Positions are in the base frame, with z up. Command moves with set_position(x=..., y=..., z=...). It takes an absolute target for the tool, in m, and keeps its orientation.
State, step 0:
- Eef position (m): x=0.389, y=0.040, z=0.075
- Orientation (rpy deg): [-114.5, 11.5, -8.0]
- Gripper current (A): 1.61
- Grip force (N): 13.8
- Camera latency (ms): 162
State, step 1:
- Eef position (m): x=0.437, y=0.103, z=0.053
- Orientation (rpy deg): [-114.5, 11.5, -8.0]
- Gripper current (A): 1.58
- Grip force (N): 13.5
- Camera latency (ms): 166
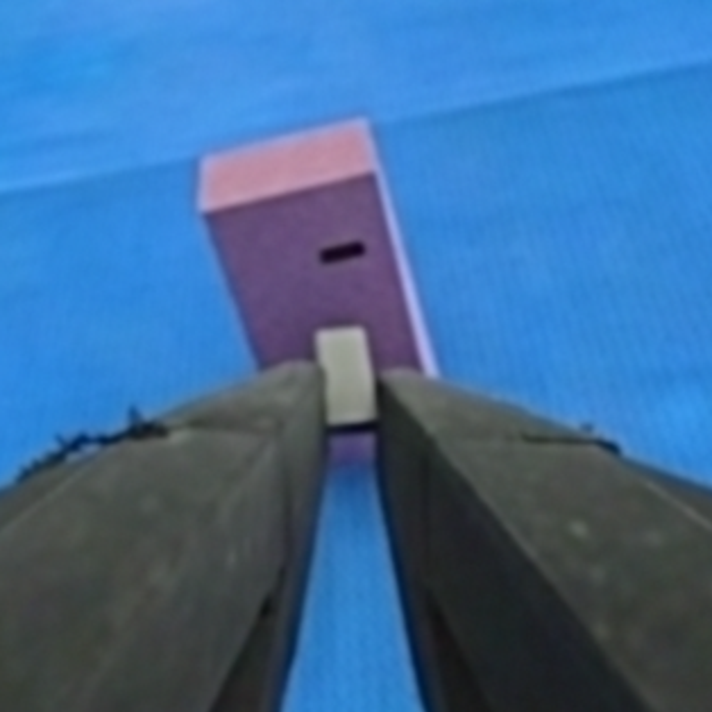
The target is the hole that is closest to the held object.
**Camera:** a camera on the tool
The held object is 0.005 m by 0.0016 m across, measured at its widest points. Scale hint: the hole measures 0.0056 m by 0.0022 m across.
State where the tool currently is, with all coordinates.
x=0.437, y=0.103, z=0.053
